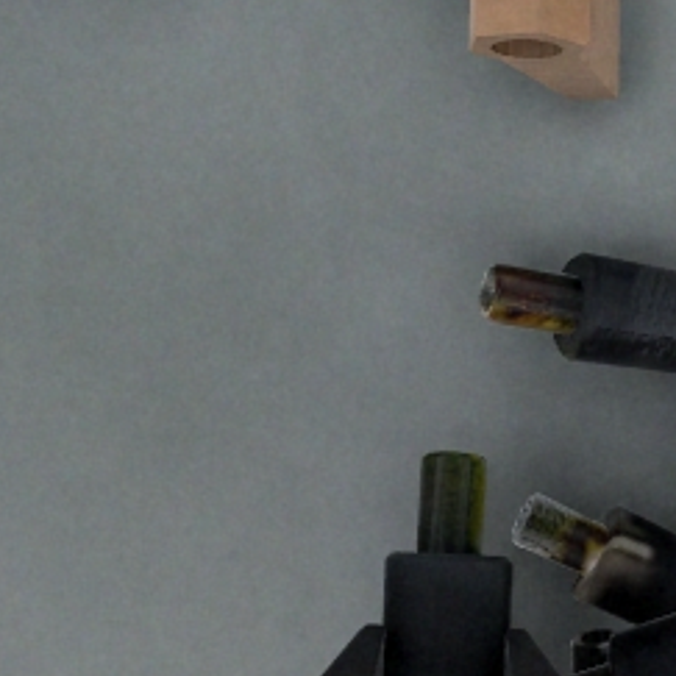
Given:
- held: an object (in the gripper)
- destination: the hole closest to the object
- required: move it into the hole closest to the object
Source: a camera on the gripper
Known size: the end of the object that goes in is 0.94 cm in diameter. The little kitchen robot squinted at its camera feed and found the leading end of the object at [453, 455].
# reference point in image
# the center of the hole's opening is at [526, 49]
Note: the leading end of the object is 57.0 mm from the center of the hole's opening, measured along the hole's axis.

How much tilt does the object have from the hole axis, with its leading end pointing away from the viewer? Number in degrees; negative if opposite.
+20
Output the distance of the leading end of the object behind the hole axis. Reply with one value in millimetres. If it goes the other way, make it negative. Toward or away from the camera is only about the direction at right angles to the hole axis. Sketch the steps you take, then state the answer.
Leading end at [453, 455], hole at [526, 49]
Gap along the axis ≈ 57.0 mm
Pushed straight in, it lands at [469, 48]
Its miss has a component of 1.2 px away from the viewer
Scale that way ≈ 1.91 px/mm
Offset = 1.2 / 1.91 = 0.6 mm
=> +0.6
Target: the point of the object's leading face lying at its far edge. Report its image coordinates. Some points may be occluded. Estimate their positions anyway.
[454, 460]
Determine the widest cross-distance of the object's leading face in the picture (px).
66 px
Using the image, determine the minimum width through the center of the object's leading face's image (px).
9 px
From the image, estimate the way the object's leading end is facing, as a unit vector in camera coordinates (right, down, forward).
[0.05, -0.99, 0.16]
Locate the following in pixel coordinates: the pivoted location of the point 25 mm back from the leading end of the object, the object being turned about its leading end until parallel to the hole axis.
[445, 620]
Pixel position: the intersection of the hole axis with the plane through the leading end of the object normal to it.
[509, 459]
